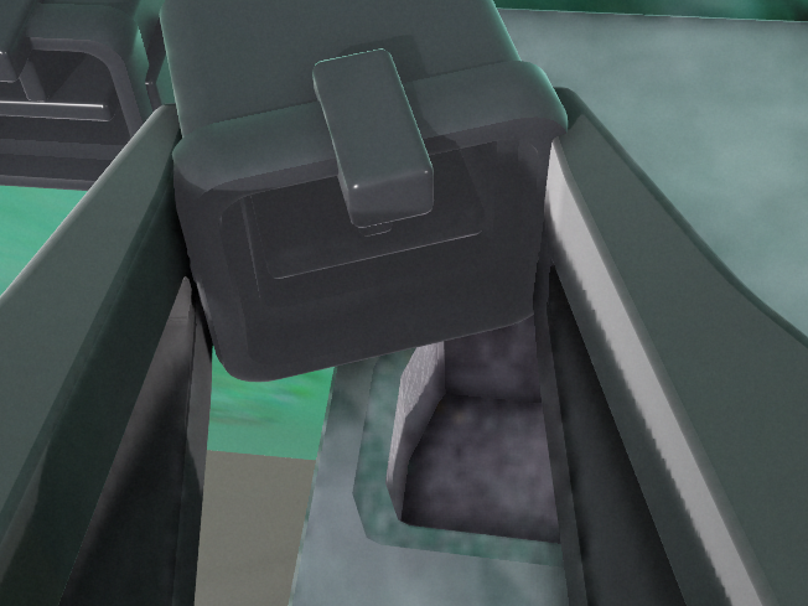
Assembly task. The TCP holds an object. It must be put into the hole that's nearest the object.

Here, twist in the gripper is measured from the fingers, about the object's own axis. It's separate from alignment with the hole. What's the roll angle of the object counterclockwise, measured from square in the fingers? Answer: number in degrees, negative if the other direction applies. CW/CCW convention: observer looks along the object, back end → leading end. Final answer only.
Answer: +13
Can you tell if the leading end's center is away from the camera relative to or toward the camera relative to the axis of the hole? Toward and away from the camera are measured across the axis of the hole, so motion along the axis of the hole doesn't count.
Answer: Away
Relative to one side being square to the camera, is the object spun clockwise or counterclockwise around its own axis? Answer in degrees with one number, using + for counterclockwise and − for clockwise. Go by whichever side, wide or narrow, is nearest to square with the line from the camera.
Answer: +9
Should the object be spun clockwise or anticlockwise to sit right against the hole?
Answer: clockwise
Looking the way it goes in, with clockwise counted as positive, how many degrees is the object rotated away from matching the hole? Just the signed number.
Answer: -22
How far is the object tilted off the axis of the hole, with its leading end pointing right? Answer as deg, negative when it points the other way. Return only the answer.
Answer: -1
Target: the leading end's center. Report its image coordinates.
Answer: (362, 258)
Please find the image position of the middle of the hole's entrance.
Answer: (568, 422)
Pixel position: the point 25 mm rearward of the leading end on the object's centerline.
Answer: (345, 73)
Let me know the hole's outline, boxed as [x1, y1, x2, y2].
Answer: [386, 305, 753, 560]
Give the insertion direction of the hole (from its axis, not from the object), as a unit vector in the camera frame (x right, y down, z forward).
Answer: [0.09, 0.66, 0.74]
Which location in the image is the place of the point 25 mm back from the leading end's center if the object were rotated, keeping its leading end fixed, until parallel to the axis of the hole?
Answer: (340, 71)
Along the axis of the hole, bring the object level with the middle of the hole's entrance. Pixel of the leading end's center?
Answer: (370, 330)
